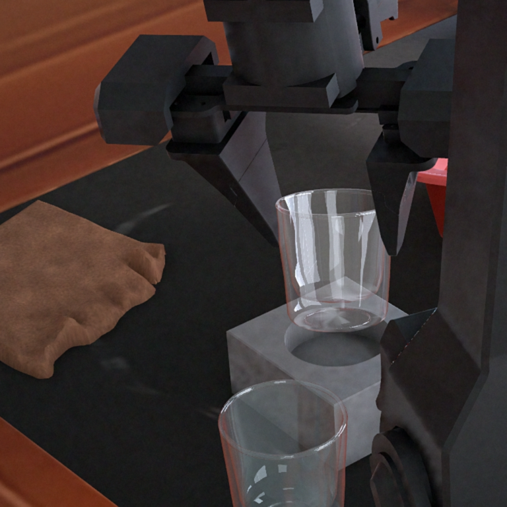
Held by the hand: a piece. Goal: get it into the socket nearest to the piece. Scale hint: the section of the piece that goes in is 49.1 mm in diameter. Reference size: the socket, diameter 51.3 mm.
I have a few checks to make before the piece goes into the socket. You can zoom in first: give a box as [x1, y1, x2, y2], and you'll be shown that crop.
[180, 130, 450, 400]
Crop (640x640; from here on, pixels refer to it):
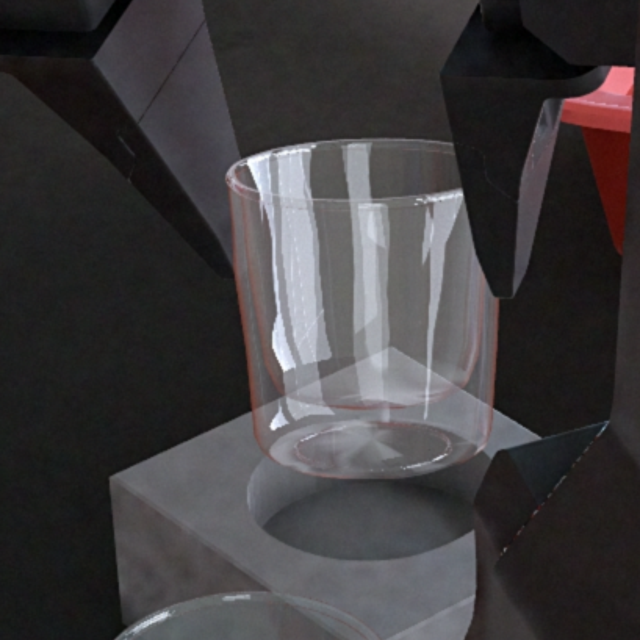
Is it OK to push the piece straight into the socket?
No. Swing the piece's top 16° to the near side, pivoting on its leading end. Shift the piece 1.3 mm to the near side. Then slide it straight in.
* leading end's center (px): [373, 450]
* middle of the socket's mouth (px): [373, 488]
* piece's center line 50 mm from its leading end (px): [366, 209]
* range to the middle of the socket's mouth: 81.0 cm
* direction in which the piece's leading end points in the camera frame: [0.04, 0.97, 0.25]
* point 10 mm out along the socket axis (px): [371, 447]
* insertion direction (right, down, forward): [0.07, 0.86, 0.51]
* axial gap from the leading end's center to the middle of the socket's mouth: 8.4 mm
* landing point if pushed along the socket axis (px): [375, 485]
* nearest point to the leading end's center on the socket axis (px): [371, 454]
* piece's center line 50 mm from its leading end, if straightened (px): [362, 236]
